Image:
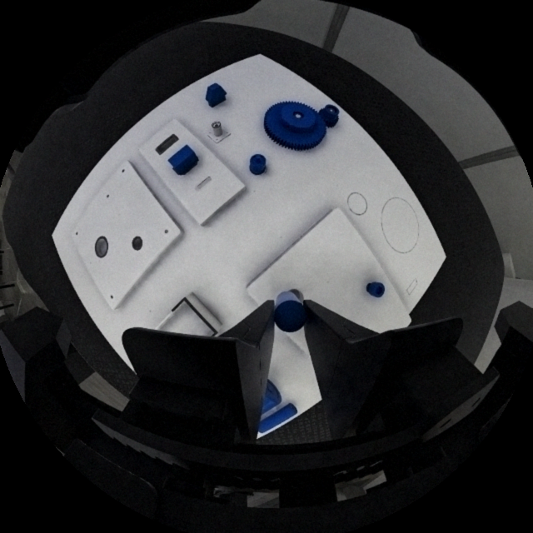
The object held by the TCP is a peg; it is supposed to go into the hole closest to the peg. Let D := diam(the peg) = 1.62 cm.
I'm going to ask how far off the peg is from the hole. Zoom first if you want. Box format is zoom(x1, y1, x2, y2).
zoom(220, 250, 320, 350)
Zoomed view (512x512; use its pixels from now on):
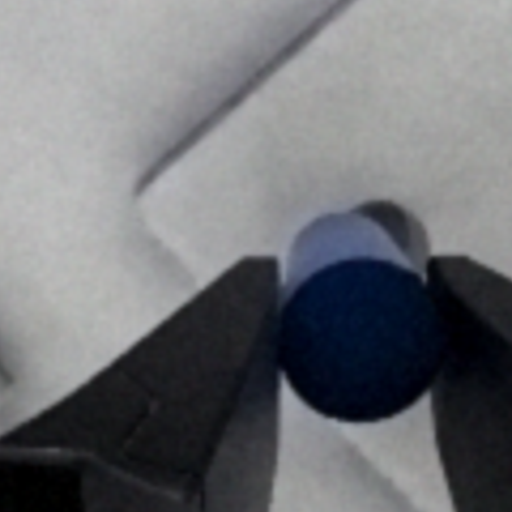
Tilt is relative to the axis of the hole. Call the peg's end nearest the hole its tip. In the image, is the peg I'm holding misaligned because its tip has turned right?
Yes
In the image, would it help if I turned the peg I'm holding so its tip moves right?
No
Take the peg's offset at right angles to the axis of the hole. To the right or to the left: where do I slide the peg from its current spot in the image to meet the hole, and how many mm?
To the right, 7.9 mm
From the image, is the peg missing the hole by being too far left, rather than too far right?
Yes
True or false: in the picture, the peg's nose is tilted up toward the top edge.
False
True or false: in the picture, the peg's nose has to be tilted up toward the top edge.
True
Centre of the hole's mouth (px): (378, 254)
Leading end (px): (342, 267)
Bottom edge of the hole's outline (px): (376, 305)
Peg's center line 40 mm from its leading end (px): (357, 323)
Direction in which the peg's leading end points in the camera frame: [0.07, 0.04, 1.00]
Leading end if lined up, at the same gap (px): (396, 272)
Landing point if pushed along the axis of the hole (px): (328, 249)
